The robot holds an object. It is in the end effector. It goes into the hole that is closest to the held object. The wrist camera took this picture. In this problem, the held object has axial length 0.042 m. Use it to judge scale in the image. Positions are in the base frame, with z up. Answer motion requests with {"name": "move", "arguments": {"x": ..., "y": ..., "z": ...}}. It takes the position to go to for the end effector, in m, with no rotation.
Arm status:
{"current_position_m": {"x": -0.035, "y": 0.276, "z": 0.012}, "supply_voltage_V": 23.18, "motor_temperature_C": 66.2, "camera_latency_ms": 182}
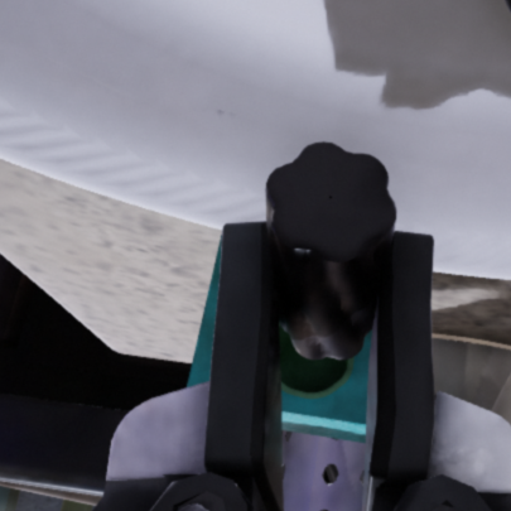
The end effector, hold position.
{"name": "move", "arguments": {"x": -0.035, "y": 0.276, "z": 0.012}}
